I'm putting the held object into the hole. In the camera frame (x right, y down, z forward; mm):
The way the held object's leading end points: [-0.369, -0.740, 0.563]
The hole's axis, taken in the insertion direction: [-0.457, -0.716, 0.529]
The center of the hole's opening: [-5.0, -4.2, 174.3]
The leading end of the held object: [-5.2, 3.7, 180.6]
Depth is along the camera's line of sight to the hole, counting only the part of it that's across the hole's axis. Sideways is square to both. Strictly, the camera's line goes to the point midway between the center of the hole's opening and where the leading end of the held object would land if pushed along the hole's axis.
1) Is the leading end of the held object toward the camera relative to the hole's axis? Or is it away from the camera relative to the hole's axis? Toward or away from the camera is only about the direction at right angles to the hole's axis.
away

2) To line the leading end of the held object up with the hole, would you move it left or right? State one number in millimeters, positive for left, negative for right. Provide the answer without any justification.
-4.2

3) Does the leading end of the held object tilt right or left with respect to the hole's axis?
right

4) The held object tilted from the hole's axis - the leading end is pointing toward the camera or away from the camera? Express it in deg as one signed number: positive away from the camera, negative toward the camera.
+2
